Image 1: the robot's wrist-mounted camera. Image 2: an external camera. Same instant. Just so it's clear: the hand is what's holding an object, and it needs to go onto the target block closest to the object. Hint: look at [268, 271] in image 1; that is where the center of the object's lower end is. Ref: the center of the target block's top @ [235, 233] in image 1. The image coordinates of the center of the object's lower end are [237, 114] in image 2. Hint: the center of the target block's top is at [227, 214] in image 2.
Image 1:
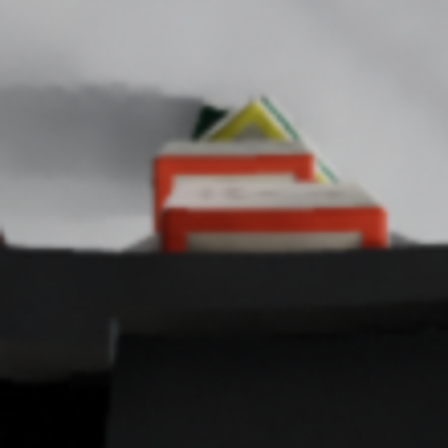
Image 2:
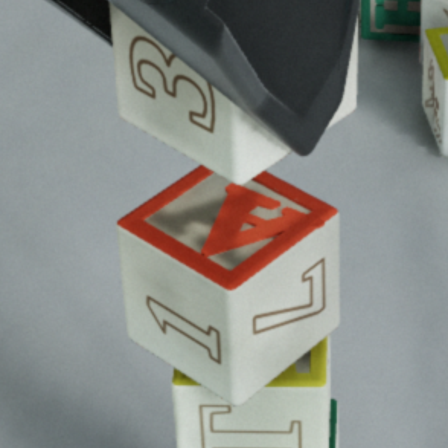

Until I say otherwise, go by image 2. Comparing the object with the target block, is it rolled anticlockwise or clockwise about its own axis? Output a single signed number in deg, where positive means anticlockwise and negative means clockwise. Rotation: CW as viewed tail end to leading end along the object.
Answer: -1
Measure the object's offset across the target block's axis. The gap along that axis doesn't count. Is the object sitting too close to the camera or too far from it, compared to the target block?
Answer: Too close
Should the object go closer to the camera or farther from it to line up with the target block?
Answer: Farther
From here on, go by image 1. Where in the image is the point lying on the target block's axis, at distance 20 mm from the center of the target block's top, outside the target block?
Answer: [233, 254]
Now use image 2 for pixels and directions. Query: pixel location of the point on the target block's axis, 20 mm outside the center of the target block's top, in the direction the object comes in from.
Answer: [222, 127]
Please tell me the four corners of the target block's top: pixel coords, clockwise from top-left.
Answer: [112, 220], [225, 145], [343, 208], [230, 292]
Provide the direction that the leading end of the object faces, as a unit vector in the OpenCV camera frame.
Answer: [0.02, 0.81, 0.58]
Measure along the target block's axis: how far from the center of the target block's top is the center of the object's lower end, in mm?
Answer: 26 mm
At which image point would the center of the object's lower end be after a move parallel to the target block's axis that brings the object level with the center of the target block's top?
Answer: [243, 231]
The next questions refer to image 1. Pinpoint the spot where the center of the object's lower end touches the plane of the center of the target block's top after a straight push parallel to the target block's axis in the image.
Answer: [266, 242]
